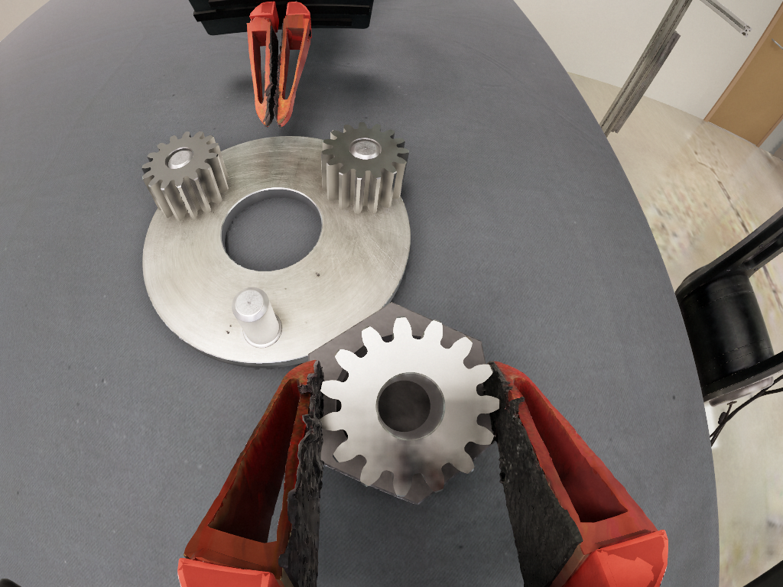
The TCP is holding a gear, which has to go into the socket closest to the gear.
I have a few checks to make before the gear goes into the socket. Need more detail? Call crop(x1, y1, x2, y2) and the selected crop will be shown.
crop(260, 290, 520, 550)
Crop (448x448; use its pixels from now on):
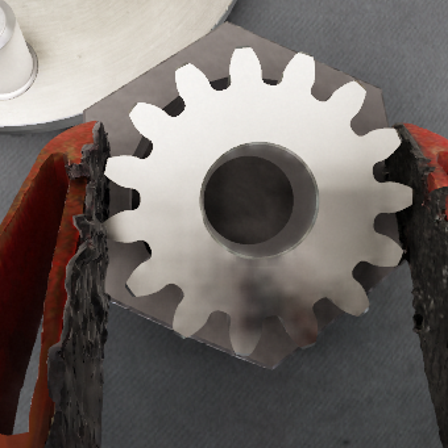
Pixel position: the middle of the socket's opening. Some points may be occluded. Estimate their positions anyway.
(249, 186)
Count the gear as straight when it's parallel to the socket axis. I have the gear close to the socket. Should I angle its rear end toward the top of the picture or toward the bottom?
Top
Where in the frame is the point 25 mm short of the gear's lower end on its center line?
(259, 200)
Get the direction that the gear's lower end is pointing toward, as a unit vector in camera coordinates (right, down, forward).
[-0.03, 0.28, 0.96]
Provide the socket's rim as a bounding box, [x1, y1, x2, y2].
[129, 75, 363, 303]
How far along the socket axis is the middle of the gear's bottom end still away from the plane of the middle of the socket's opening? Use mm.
Can't tell exactly when looking along the axis: roughly 0 to 13 mm. A side view would settle it.
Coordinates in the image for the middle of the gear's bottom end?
(248, 200)
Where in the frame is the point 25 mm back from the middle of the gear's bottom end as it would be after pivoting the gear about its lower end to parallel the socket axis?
(275, 165)
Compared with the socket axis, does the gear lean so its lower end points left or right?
Right
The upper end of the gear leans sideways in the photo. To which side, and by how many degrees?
Left, 5°
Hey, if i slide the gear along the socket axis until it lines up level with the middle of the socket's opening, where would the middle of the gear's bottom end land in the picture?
(240, 210)
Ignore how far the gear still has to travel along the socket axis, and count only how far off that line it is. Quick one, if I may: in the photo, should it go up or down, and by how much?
Up, 4.5 mm
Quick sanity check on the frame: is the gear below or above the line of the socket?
Below
